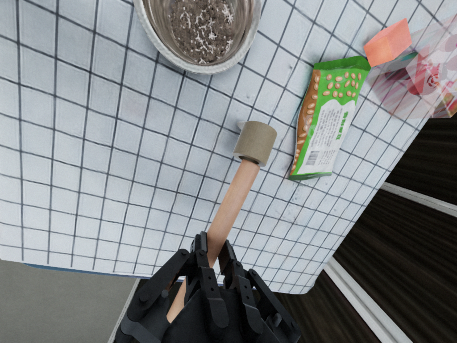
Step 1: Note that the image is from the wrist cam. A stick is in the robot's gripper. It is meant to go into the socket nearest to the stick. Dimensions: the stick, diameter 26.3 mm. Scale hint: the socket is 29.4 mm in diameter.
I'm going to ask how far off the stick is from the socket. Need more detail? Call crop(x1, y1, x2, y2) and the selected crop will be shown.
crop(190, 120, 290, 220)
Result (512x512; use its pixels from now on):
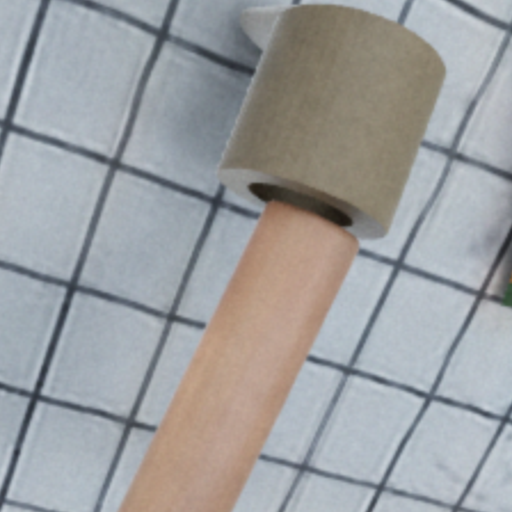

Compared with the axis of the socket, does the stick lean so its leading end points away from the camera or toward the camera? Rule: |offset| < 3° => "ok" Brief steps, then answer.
If it were straight, the stick would be seen about 78° from end-on
It's seen about 82° from end-on
Its rear end leans 82 - 78 = 4° away from the camera, so its leading end points toward the camera
Answer: Toward

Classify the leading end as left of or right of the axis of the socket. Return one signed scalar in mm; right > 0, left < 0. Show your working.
Leading end at (315, 220), socket at (299, 205)
Gap along the axis ≈ 3.3 mm
Pushed straight in, it lands at (319, 208)
Its miss has a component of 19.5 px right
Scale that way ≈ 3.87 px/mm
Offset = 19.5 / 3.87 = 5.0 mm
Answer: 5.0

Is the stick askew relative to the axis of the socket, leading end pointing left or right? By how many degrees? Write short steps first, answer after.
Leading end at (315, 220)
50 mm back along its center line: (229, 396)
If it were straight, that would be at (245, 404)
The difference has a component of 17.5 px left
At about 3.98 px/mm, that's 17.5 / 3.98 = 4.4 mm
Its rear end leans asin(4.4 / 50) = 5° that way, so its leading end points right
Answer: Right, 5°
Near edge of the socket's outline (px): (303, 193)
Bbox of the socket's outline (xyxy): [247, 182, 353, 227]
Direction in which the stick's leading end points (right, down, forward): [0.44, -0.90, 0.01]
